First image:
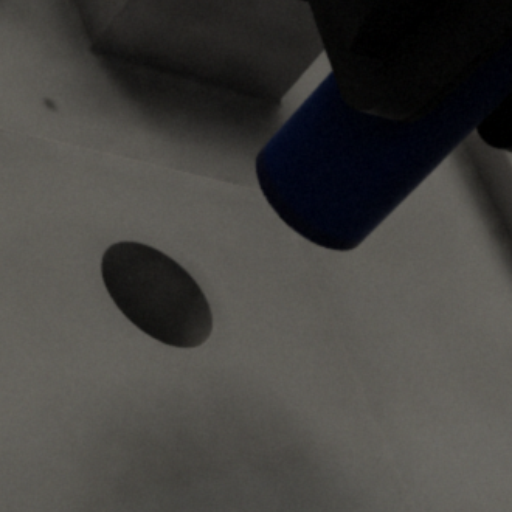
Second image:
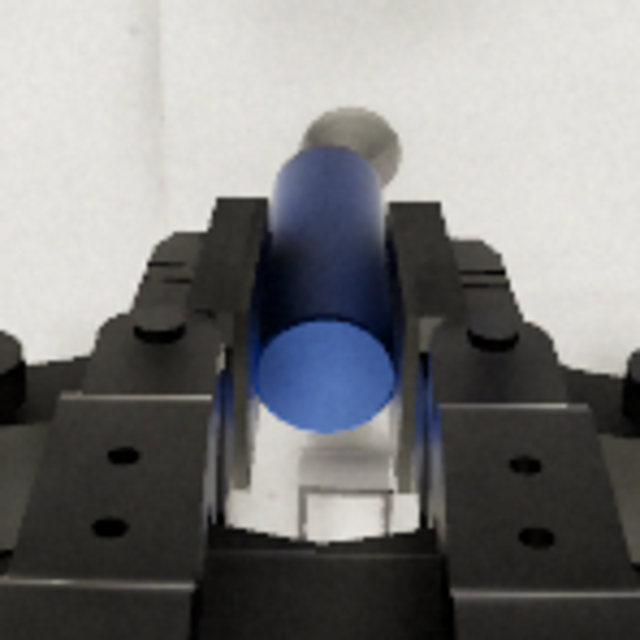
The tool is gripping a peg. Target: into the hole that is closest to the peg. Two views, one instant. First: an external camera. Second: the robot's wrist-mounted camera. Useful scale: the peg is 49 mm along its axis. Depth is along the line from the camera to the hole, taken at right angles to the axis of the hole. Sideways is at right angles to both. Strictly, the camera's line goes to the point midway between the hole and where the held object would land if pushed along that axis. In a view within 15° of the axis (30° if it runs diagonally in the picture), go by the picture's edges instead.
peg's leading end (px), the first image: (308, 199)
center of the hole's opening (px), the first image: (158, 293)
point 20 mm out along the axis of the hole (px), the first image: (252, 188)
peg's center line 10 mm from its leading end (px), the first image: (361, 143)
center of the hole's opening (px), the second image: (350, 154)
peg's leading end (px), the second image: (327, 193)
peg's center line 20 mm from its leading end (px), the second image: (326, 257)
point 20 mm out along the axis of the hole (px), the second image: (351, 208)
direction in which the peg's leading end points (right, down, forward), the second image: [0.00, -0.36, 0.93]
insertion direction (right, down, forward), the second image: [0.01, -0.37, 0.93]
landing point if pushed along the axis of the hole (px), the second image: (329, 128)
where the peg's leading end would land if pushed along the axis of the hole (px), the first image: (190, 325)

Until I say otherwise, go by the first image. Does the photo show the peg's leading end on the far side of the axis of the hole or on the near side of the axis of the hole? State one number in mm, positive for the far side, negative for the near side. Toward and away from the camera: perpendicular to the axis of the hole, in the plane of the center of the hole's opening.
-0.3

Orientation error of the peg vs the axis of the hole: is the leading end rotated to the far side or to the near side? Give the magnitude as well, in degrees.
far side, 1 deg
